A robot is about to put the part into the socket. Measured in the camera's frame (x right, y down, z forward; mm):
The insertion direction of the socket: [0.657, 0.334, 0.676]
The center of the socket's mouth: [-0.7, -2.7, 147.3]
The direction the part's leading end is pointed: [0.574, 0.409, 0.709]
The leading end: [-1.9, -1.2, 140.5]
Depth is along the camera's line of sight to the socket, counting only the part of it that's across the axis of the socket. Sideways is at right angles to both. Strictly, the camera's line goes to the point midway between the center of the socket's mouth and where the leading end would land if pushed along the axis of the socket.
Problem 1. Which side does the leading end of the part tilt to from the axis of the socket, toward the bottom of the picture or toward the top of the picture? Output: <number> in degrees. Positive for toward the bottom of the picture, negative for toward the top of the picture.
6
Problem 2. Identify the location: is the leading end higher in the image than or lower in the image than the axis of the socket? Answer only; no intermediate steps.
lower
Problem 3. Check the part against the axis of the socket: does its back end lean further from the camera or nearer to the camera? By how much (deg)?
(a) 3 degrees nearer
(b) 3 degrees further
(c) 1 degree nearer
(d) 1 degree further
a
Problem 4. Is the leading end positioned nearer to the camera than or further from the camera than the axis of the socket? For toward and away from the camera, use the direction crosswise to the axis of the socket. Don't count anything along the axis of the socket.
nearer
